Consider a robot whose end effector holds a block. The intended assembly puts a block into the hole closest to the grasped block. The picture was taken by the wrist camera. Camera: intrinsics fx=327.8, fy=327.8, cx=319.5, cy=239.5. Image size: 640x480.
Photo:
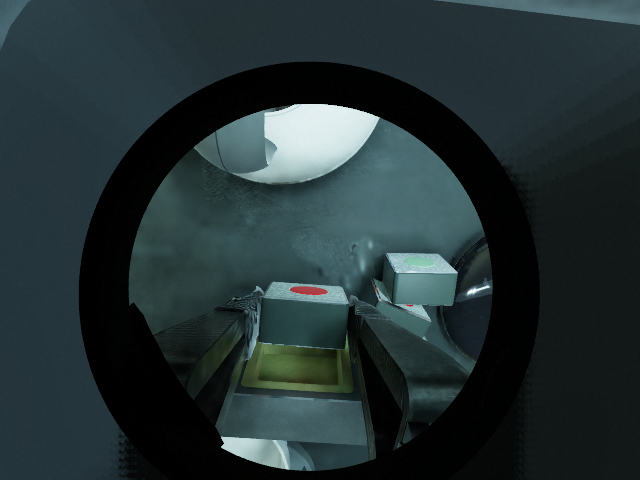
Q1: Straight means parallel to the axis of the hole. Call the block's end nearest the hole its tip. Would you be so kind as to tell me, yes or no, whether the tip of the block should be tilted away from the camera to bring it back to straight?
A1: Yes
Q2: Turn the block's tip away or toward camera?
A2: away
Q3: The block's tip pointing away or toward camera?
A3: toward
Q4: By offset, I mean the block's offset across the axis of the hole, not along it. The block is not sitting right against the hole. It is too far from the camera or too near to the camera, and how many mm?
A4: Too near to the camera, by 1.7 mm.
